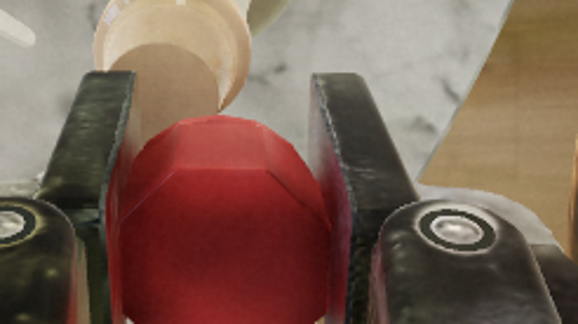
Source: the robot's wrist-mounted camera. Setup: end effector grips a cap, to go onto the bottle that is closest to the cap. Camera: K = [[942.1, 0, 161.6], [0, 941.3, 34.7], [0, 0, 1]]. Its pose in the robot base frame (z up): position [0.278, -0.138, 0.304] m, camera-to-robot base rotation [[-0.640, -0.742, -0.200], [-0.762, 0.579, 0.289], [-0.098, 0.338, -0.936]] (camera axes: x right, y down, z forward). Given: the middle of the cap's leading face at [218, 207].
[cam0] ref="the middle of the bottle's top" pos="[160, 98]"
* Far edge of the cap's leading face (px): [203, 295]
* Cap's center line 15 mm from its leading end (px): [220, 271]
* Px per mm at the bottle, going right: 6.8
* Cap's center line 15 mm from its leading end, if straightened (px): [212, 280]
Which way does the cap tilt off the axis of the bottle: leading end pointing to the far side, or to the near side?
Far side
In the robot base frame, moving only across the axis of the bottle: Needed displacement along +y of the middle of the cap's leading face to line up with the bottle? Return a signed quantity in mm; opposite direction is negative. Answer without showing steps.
6.4
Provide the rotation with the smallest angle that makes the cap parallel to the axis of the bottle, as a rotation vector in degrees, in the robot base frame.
[-5, -1, 0]
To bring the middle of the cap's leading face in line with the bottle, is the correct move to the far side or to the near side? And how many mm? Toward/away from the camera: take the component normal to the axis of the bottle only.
Near side, 0.4 mm
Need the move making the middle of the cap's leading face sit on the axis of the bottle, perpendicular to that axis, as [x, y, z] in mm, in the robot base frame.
[7.7, 6.4, 0.0]
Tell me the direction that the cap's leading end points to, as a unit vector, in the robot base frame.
[-0.02, 0.09, -1.00]
